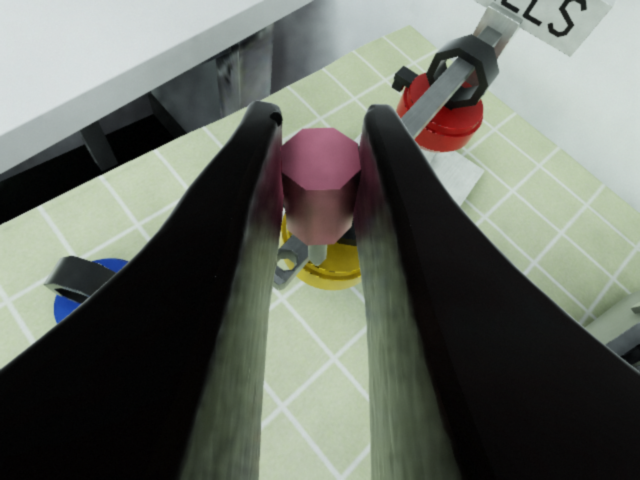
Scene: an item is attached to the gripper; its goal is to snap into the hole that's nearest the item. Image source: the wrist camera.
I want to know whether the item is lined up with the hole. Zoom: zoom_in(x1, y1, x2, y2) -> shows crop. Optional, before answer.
zoom_in(260, 190, 390, 320)
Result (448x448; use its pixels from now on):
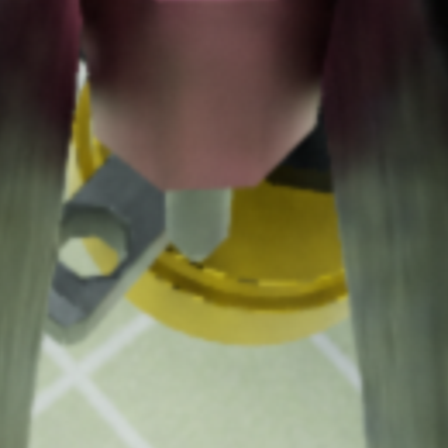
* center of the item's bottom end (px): (196, 251)
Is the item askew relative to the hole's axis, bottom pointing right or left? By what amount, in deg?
right, 8 degrees
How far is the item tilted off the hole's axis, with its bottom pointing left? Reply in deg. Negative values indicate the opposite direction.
-8
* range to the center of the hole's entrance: 12.8 cm
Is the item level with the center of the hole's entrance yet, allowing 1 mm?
no
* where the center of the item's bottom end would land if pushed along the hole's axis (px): (179, 295)
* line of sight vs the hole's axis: 24 degrees
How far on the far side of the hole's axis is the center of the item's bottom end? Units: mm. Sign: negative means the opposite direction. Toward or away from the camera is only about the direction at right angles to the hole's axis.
-3
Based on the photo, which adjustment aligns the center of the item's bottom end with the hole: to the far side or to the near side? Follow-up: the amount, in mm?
far side, 3 mm
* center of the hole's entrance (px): (92, 241)
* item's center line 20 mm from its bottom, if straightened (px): (237, 143)
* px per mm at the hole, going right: 10.8
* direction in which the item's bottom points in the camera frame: [-0.02, 0.47, 0.88]
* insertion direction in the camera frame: [-0.16, 0.44, 0.88]
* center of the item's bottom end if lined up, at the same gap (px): (102, 193)
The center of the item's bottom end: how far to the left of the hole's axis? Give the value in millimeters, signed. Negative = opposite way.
-9
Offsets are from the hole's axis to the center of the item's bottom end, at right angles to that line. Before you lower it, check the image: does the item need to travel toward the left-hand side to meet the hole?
Yes
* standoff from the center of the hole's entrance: 11 mm
